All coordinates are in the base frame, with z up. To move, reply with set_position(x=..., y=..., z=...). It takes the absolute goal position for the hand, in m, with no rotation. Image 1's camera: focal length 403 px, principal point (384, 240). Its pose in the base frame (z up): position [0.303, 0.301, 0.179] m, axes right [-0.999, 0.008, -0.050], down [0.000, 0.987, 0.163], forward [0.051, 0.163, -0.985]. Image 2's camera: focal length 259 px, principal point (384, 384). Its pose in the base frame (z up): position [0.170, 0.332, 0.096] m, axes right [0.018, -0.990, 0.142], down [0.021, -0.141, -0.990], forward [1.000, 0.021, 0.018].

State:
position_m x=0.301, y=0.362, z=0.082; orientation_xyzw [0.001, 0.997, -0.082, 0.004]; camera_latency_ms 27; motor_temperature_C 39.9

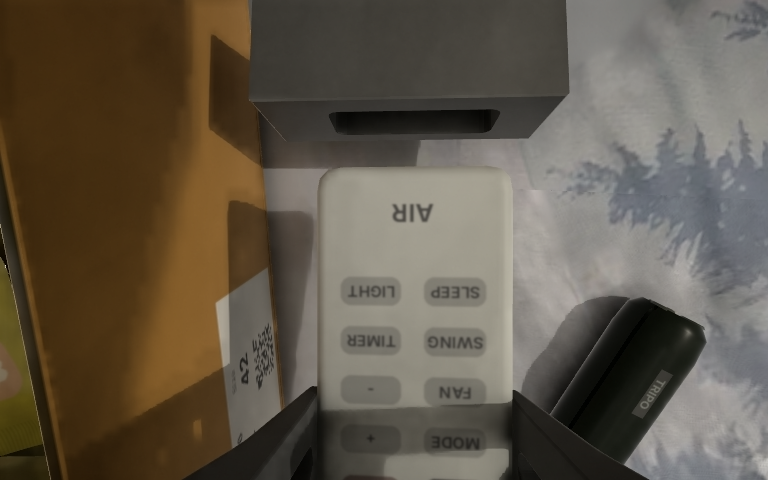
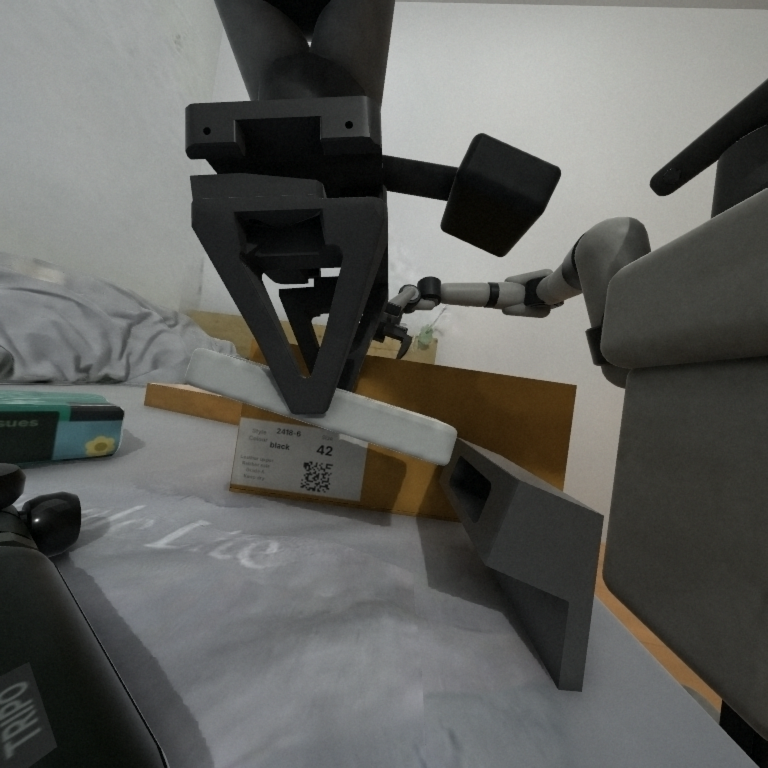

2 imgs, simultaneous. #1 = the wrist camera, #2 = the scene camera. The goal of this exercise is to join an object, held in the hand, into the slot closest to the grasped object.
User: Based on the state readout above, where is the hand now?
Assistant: x=0.301, y=0.362, z=0.082
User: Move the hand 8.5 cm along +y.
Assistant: set_position(x=0.301, y=0.447, z=0.082)
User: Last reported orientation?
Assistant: [0.001, 0.997, -0.082, 0.004]
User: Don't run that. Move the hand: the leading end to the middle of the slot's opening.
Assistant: set_position(x=0.301, y=0.348, z=0.062)
